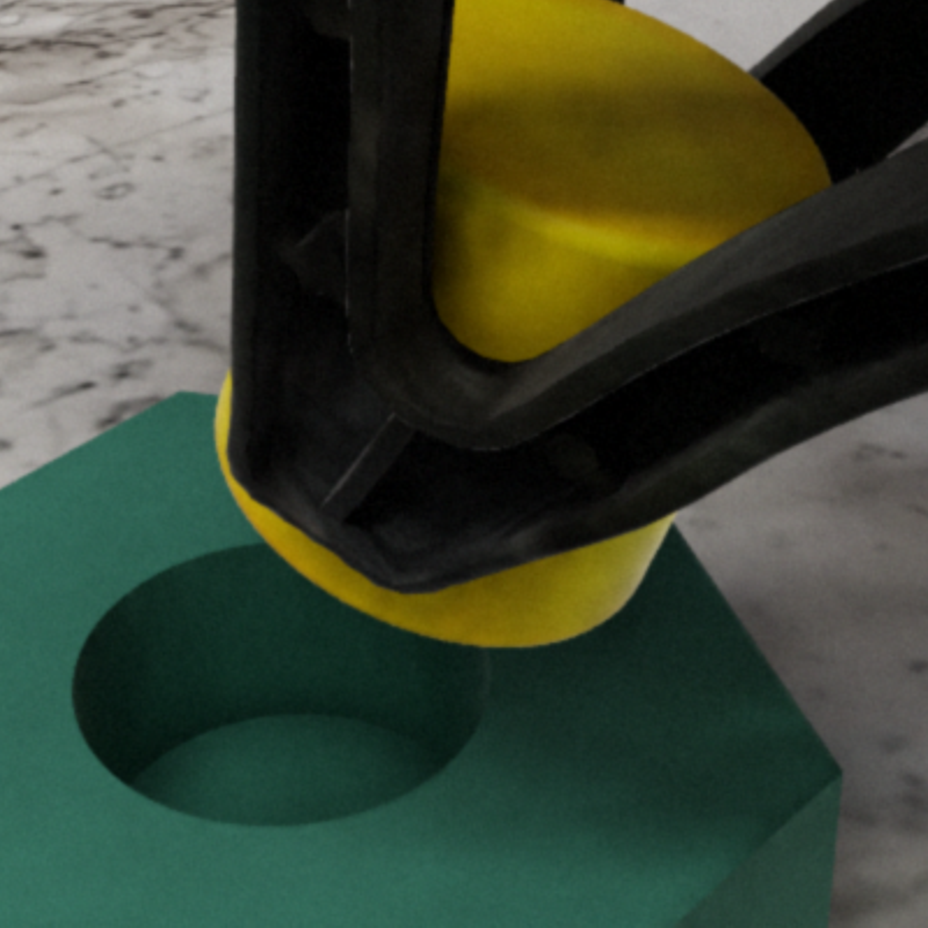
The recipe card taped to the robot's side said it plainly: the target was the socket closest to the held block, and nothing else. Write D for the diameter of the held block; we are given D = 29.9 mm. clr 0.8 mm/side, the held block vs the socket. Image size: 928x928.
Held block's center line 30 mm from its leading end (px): (589, 110)
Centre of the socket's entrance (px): (280, 671)
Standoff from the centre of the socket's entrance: 23 mm
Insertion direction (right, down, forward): [0.06, 0.88, 0.46]
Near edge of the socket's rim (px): (280, 826)
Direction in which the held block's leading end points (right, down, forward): [-0.26, 0.80, 0.53]
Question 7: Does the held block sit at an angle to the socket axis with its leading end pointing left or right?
Left
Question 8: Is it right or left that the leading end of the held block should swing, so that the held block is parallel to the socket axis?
Right
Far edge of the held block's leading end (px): (420, 346)
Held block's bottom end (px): (428, 483)
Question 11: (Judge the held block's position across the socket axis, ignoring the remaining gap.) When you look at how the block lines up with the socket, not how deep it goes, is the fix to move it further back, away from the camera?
Yes
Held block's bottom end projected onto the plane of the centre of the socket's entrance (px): (434, 743)
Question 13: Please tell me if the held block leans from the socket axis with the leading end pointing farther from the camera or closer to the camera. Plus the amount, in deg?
Farther, 6°
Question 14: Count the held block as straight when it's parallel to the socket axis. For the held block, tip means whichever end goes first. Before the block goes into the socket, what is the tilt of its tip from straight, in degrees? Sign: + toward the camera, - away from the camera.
-6°
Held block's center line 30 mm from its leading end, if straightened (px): (417, 71)
